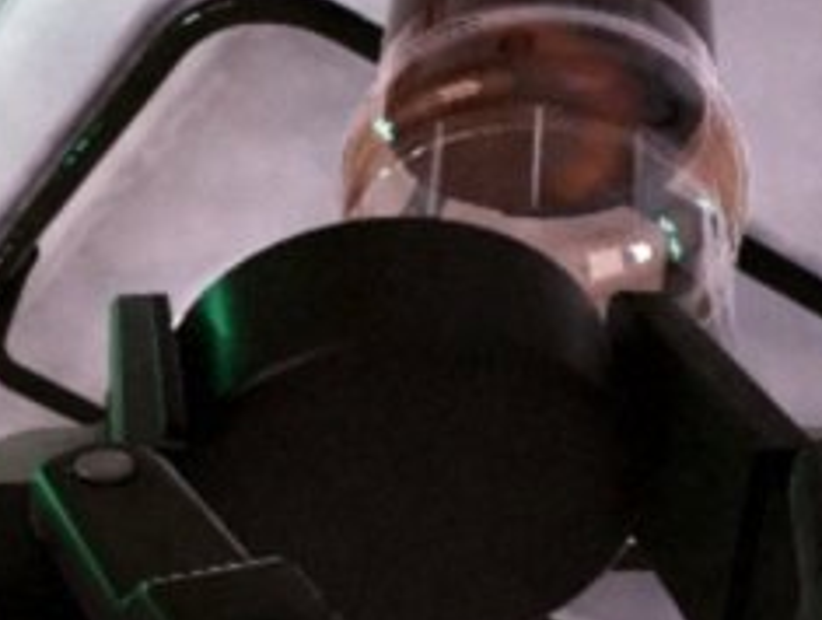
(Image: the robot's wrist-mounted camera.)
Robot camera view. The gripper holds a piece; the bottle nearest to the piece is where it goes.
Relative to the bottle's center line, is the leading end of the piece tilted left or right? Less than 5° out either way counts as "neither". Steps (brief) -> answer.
Leading end at (379, 389)
10 mm back along its center line: (390, 455)
If it were straight, that would be at (370, 462)
The difference has a component of 19.8 px right
At about 9.5 px/mm, that's 19.8 / 9.5 = 2.1 mm
Its tail end leans asin(2.1 / 10) = 12° that way, so its leading end points left
=> left
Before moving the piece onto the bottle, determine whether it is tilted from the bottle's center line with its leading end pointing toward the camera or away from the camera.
away
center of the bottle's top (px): (527, 337)
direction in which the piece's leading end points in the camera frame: [0.04, -0.64, 0.77]
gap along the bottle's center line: 10.6 mm
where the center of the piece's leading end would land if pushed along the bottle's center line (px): (389, 318)
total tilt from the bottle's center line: 14°
